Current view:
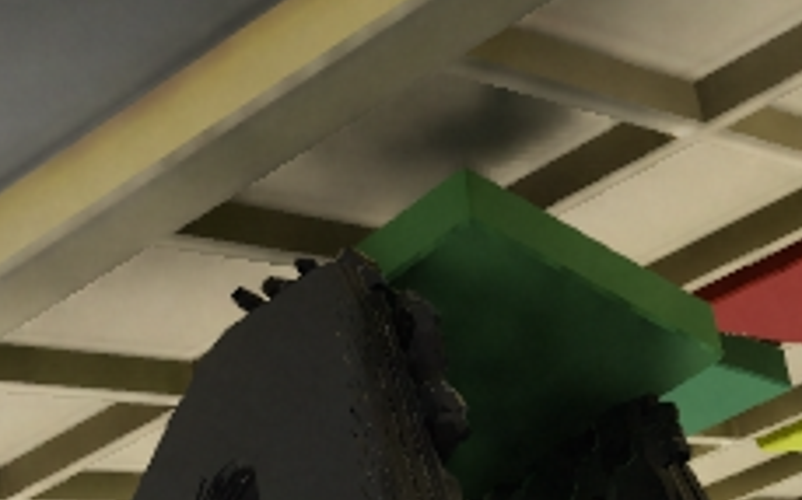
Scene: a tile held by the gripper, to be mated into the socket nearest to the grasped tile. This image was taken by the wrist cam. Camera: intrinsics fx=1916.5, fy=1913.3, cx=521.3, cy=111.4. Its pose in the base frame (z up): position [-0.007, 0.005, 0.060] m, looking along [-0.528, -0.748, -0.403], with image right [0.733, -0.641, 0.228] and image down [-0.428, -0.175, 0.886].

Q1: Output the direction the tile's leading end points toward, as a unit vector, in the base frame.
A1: [-0.12, -0.30, -0.95]
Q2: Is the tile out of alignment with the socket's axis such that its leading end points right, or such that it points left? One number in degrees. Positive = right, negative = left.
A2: 5
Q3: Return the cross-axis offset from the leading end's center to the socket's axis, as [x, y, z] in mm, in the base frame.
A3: [-0.2, 0.1, 0.0]
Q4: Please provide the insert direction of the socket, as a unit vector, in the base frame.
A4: [0.00, 0.00, -1.00]
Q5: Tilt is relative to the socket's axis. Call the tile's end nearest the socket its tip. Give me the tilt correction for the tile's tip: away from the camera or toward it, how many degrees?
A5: Toward the camera, 18°
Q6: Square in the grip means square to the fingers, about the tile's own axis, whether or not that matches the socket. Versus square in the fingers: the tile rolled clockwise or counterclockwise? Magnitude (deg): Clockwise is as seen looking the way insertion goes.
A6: clockwise, 1 deg
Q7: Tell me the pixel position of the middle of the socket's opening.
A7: [430, 183]
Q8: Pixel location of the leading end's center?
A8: [467, 326]
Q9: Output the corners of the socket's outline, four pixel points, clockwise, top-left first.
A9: [169, 233], [437, 66], [681, 136], [425, 274]
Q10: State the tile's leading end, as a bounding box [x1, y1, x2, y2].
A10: [212, 162, 716, 461]
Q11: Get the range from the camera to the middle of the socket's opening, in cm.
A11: 14.4 cm
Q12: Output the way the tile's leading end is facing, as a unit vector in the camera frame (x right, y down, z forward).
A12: [-0.11, -0.74, 0.67]
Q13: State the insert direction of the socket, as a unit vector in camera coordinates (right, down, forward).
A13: [-0.23, -0.89, 0.40]
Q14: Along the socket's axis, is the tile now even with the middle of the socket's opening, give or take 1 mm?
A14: no
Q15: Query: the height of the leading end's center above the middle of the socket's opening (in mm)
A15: 11.5 mm
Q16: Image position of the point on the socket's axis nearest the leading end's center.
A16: [464, 327]
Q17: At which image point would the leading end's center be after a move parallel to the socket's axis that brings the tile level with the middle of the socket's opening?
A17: [433, 182]
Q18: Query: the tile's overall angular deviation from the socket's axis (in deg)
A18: 19 deg
